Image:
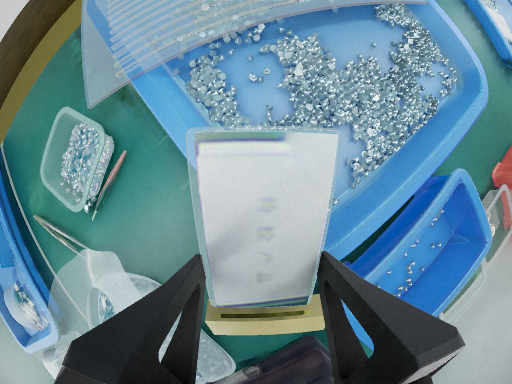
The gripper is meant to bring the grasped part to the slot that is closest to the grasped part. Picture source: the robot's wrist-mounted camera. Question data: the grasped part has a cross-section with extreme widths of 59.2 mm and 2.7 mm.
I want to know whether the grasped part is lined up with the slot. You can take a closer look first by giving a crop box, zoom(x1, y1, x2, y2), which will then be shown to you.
zoom(60, 100, 340, 380)
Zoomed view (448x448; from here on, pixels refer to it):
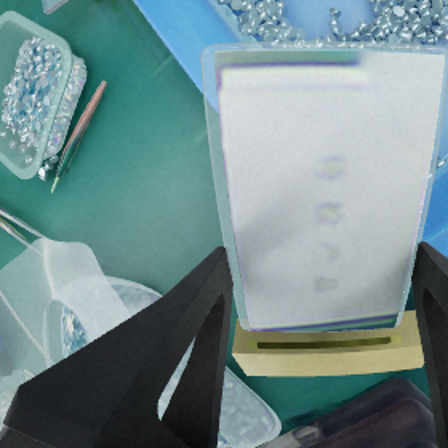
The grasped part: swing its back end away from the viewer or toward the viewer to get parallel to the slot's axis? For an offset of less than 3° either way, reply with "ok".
toward
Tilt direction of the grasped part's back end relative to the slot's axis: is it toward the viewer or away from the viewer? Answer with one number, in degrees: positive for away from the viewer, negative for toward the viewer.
8.8
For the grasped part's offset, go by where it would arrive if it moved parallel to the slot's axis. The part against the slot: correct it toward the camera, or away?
away
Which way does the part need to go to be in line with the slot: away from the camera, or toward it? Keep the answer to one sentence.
It needs to go away from the camera.
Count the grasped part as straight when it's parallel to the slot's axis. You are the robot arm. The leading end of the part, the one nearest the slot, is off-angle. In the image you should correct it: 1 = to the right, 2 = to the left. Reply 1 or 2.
1
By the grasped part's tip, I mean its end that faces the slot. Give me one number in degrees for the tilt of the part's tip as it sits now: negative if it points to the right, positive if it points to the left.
+6.1°
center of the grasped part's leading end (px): (320, 330)
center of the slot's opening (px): (323, 344)
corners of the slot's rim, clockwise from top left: (257, 341), (390, 336), (391, 343), (256, 348)
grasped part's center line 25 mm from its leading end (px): (322, 286)
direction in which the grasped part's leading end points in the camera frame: [-0.01, 0.90, 0.43]
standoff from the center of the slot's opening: 0.0286 m
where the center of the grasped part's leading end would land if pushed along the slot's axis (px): (325, 358)
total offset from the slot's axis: 0.0067 m
